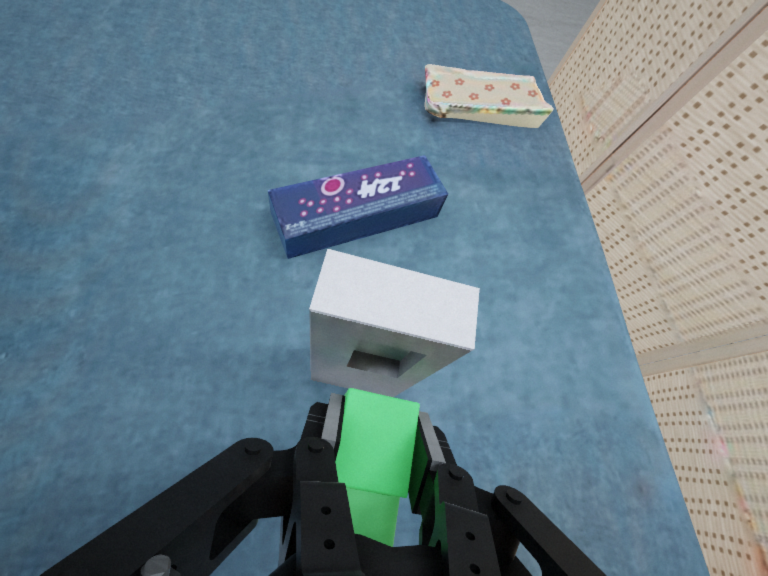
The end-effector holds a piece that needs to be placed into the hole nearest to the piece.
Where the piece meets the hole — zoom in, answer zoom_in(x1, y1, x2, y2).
zoom_in(230, 270, 480, 520)
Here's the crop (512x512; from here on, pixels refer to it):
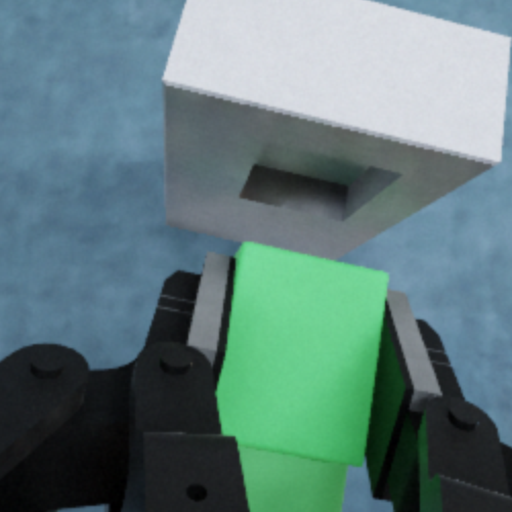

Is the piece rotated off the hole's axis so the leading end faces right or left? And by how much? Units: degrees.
0°

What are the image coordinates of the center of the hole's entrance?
[309, 187]

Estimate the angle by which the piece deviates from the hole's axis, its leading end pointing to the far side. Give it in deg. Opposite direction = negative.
0

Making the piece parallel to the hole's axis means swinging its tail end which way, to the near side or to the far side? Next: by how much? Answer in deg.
0°

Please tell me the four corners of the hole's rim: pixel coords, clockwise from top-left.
[263, 140], [403, 174], [342, 221], [238, 197]

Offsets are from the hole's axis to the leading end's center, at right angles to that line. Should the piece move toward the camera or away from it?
away

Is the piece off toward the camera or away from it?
toward

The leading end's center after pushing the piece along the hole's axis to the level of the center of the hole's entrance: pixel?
[310, 183]

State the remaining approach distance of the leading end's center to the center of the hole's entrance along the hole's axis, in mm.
22.3 mm

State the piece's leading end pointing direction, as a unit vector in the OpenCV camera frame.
[0.18, -0.88, 0.43]

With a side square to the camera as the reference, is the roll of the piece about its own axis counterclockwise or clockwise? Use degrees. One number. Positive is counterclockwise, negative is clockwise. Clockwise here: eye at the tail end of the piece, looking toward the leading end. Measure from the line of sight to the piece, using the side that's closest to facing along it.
-8

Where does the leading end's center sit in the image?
[292, 272]

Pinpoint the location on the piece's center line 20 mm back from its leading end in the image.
[275, 360]

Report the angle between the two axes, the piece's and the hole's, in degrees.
0°
